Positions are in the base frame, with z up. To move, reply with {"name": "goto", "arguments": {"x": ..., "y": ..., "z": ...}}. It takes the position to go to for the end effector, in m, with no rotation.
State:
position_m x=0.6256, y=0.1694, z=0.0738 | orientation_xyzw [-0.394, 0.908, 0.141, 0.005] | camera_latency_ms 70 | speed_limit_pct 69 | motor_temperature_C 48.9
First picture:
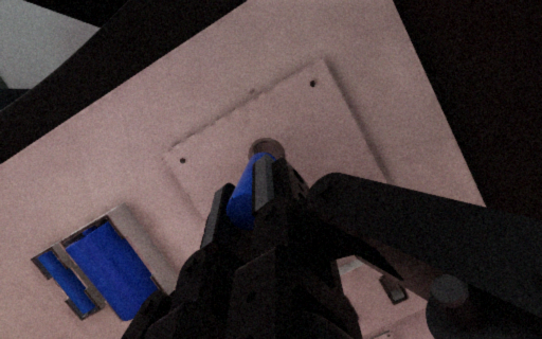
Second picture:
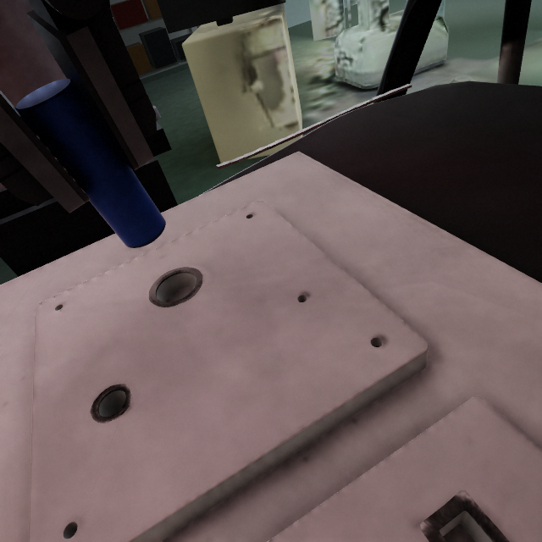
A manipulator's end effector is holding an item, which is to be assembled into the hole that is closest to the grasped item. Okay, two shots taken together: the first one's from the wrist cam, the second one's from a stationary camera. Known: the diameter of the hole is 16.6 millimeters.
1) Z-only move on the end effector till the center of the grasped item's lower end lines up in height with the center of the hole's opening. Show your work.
Now at x=0.6256, y=0.1694, z=0.0738
Move by x=0.0000, y=0.0000, z=-0.0267
x: 0.6256 + 0.0000 = 0.6256
y: 0.1694 + 0.0000 = 0.1694
z: 0.0738 - 0.0267 = 0.0471
Answer: {"name": "goto", "arguments": {"x": 0.6256, "y": 0.1694, "z": 0.0471}}
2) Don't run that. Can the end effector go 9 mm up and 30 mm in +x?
{"name": "goto", "arguments": {"x": 0.6556, "y": 0.1694, "z": 0.0828}}
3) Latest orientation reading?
[-0.394, 0.908, 0.141, 0.005]
